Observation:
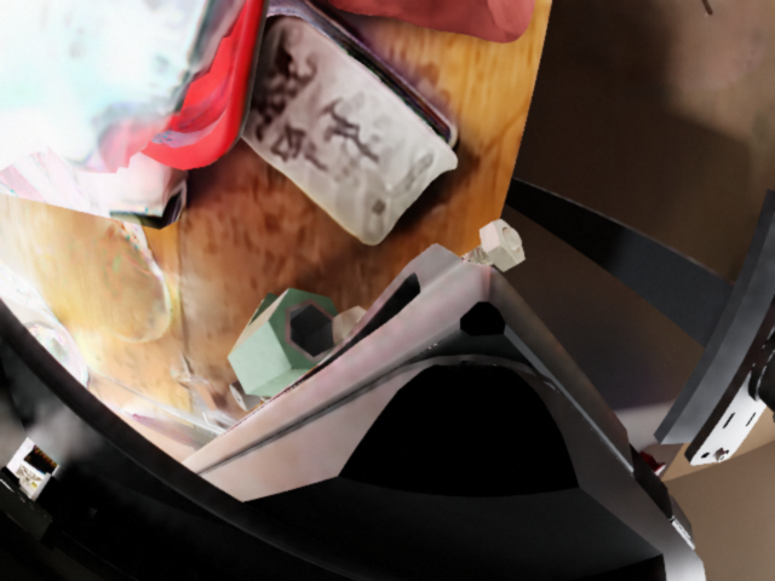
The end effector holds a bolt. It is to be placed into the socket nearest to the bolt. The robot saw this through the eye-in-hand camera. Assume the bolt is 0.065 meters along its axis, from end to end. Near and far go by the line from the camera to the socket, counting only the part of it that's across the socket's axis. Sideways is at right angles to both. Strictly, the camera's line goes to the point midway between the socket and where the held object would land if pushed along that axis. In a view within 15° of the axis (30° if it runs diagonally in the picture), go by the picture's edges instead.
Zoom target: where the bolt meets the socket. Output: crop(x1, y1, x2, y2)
crop(240, 260, 420, 440)
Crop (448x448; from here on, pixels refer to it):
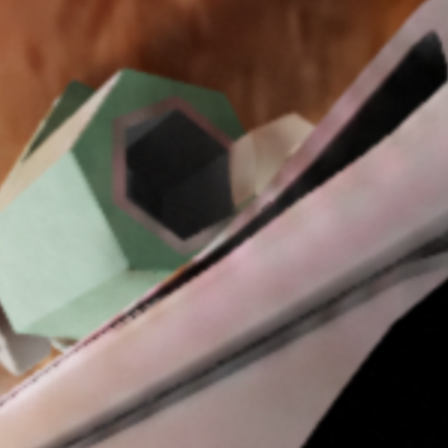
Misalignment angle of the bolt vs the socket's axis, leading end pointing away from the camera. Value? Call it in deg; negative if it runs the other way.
0
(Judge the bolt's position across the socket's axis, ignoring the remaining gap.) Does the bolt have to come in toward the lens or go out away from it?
in
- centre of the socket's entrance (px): (180,172)
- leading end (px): (275,185)
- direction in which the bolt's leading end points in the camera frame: [-0.64, 0.42, 0.64]
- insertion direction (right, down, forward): [-0.65, 0.42, 0.64]
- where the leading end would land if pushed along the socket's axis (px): (266,190)
